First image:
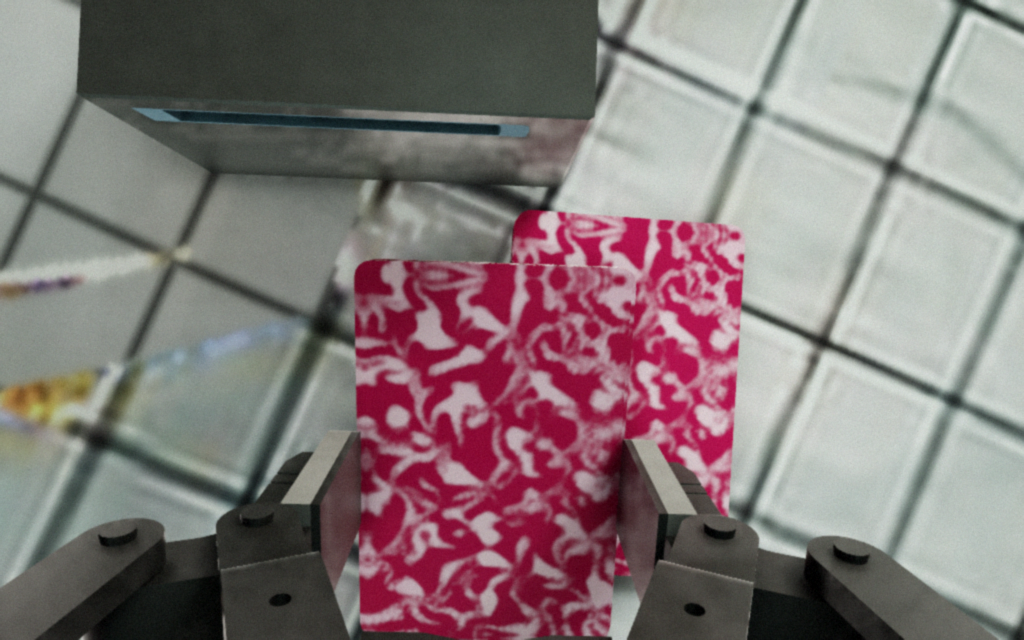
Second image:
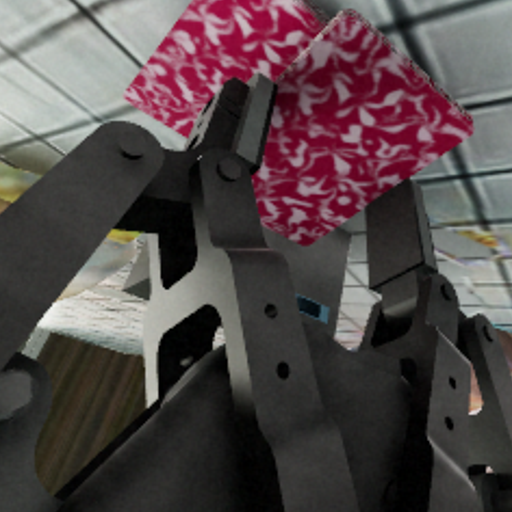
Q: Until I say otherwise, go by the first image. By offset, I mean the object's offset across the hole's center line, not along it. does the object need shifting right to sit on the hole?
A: no

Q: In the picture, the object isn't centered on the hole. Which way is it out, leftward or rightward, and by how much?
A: Rightward, 32 mm

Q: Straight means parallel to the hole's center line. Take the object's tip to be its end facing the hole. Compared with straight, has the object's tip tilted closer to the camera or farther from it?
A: Closer to the camera.

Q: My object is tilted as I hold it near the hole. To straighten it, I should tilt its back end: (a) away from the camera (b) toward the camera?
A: b

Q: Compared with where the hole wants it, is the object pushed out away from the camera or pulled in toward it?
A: Pushed out

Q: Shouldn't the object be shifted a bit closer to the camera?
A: Yes

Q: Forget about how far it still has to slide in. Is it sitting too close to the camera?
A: No

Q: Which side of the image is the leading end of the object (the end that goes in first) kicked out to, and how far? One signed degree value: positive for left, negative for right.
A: 2°

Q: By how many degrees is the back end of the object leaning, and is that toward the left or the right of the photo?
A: 2°, toward the right.

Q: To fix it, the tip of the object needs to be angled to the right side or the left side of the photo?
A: It needs to be angled to the right side.
